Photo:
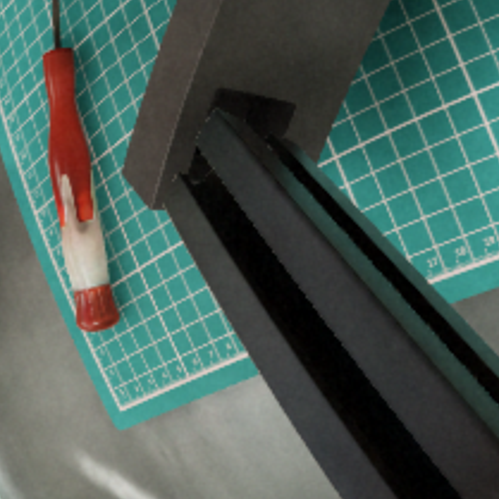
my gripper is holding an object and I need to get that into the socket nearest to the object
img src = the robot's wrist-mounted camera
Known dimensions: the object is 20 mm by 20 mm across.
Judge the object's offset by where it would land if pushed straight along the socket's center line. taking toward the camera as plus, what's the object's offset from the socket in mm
+15.9 mm

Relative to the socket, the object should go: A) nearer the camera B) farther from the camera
B

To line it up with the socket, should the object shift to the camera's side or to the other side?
the other side

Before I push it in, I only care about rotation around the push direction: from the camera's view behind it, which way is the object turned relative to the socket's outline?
Clockwise

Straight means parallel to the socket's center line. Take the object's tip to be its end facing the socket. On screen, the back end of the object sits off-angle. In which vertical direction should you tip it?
Up

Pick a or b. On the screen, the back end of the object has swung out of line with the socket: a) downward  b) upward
a
